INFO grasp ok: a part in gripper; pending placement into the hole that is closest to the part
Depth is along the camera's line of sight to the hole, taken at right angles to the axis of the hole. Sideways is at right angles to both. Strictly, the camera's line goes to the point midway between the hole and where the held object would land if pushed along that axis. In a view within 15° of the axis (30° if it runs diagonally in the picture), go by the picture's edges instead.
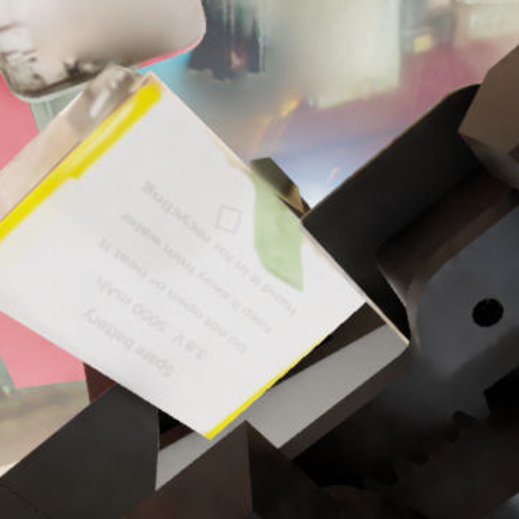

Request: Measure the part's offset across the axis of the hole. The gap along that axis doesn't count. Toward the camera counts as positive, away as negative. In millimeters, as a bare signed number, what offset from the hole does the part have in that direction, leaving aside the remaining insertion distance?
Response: 14.6

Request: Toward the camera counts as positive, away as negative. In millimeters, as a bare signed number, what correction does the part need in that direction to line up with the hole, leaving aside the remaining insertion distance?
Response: -14.6

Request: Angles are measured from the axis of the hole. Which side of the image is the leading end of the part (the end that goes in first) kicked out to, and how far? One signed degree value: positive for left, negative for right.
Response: -18°

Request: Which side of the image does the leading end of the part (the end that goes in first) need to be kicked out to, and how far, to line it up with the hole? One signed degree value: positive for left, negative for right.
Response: 18°

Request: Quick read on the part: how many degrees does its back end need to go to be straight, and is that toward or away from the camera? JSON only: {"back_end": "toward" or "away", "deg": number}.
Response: {"back_end": "toward", "deg": 8}

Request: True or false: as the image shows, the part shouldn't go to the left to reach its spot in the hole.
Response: False

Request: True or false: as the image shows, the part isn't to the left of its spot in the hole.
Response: True

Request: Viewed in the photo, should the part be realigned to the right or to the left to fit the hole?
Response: Left
